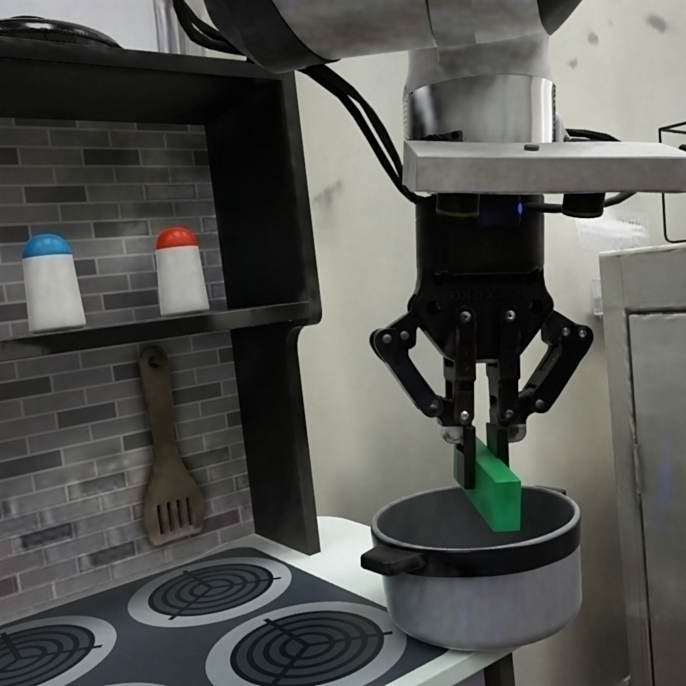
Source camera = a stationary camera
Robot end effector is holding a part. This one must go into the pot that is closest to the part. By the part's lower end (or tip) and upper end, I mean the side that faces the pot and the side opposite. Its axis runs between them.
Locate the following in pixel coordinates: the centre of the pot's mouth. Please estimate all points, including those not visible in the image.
(472, 512)
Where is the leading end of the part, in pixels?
(483, 501)
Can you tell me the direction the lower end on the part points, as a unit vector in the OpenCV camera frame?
[0.02, 0.99, 0.15]
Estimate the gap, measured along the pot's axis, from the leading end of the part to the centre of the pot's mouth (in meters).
0.0086 m
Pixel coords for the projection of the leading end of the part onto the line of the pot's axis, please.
(471, 498)
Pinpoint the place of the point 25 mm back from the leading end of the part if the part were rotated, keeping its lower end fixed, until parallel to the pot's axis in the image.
(479, 460)
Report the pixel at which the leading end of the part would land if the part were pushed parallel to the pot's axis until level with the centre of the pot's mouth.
(484, 515)
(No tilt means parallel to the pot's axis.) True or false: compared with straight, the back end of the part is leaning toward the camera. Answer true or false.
true
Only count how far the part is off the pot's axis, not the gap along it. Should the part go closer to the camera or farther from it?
Farther
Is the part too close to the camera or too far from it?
Too close
